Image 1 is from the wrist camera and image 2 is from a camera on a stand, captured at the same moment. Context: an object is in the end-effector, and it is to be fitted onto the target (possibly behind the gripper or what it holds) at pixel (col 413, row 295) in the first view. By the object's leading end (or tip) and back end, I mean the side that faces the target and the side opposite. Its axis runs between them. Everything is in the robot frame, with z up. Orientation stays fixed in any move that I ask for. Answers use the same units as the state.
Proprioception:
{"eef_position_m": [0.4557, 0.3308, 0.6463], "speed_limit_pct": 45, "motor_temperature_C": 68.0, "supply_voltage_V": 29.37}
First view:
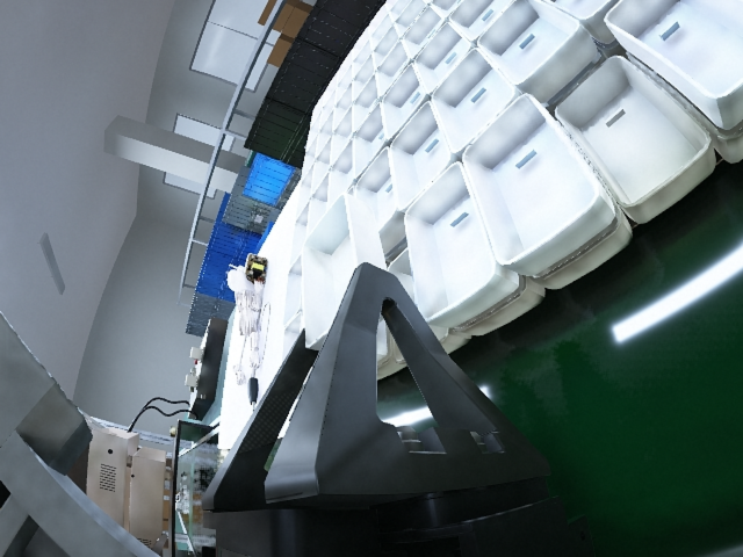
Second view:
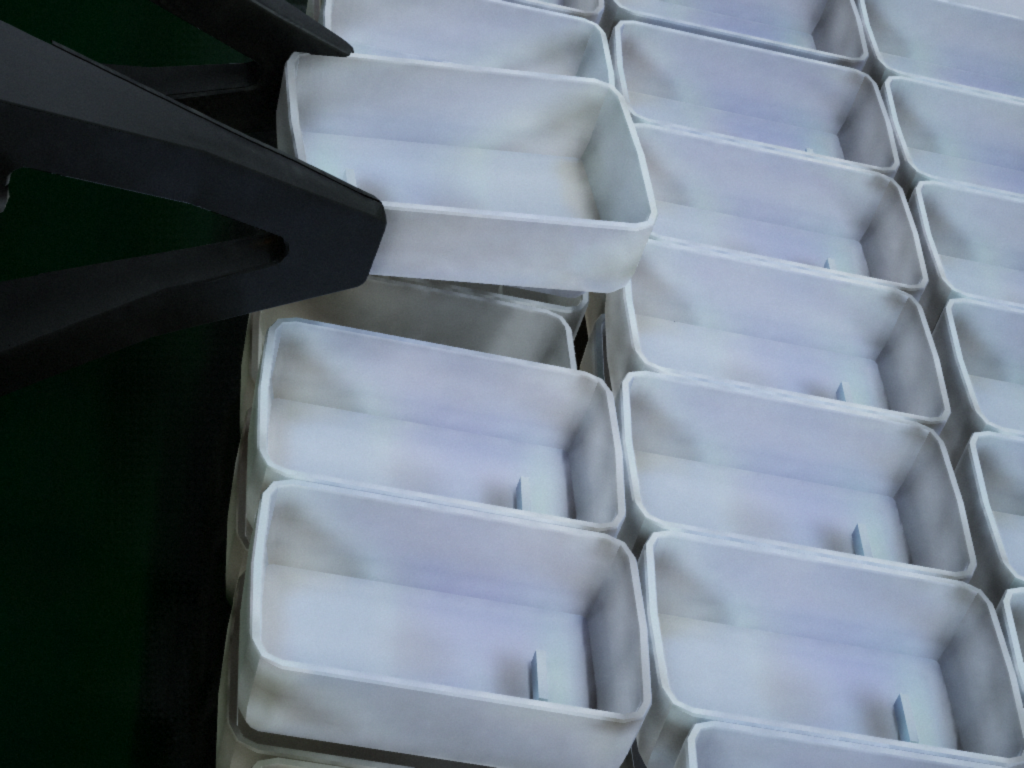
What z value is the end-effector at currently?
0.6463 m
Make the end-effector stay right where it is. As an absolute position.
[0.4557, 0.3308, 0.6463]
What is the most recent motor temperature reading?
68.0 C
